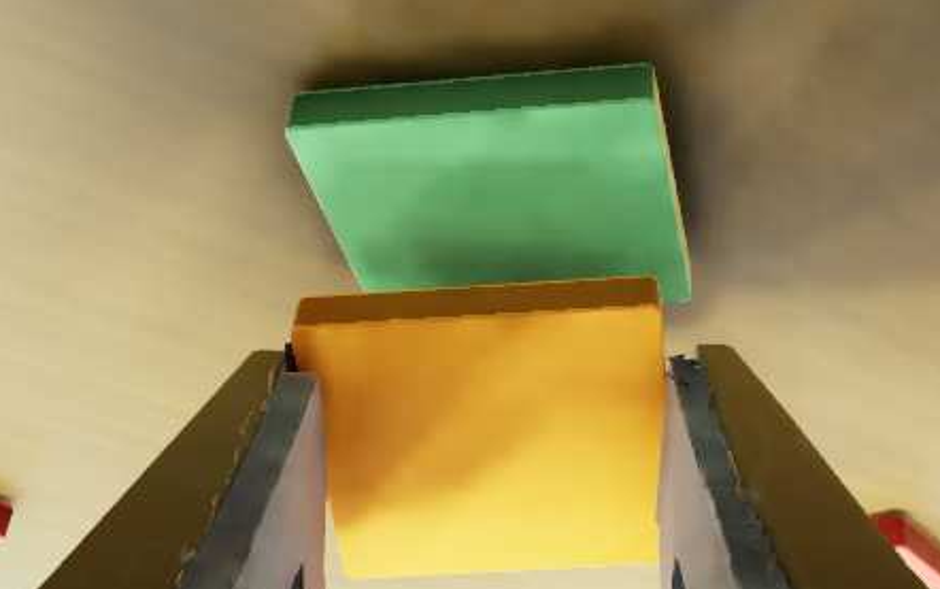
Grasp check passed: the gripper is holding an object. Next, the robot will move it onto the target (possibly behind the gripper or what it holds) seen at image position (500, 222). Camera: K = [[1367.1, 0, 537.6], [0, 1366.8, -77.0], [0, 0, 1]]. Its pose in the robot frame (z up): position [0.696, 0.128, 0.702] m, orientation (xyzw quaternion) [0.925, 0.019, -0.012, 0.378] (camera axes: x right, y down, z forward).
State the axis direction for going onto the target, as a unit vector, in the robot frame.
[0.00, 0.00, -1.00]

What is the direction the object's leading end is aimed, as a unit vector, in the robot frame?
[-0.01, -0.30, -0.95]

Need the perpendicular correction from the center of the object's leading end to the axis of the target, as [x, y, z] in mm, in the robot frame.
[-0.2, 11.1, 0.0]

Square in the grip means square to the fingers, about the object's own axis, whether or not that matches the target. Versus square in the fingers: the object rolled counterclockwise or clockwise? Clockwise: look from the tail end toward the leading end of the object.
counterclockwise

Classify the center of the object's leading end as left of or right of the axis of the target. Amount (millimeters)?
0 mm

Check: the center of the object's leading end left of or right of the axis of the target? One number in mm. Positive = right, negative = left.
0

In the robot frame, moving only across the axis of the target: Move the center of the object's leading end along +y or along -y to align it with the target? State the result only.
+y

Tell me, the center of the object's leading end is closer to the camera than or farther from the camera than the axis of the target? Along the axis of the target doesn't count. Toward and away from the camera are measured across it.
farther

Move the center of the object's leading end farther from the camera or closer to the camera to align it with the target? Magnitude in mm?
closer, 11 mm

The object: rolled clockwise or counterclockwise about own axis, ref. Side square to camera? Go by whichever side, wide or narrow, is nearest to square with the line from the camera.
counterclockwise

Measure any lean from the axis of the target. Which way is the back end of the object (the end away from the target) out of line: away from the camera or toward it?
Toward it

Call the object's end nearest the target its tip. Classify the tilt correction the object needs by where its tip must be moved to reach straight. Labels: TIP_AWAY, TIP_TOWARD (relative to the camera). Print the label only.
TIP_TOWARD

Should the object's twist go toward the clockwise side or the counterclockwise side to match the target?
counterclockwise

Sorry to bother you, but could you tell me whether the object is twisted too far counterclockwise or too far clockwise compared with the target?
Clockwise

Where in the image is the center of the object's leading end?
(494, 416)

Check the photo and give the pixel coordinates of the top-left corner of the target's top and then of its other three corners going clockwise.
(279, 130), (655, 99), (693, 303), (376, 321)

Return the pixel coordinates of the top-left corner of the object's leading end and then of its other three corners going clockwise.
(296, 295), (658, 273), (674, 526), (351, 542)

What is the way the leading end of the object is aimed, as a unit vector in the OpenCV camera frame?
[0.01, -0.45, 0.89]

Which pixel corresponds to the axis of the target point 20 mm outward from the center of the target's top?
(482, 505)

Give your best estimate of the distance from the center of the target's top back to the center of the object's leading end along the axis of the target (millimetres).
9 mm

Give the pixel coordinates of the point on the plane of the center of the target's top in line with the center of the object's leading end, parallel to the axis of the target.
(501, 303)
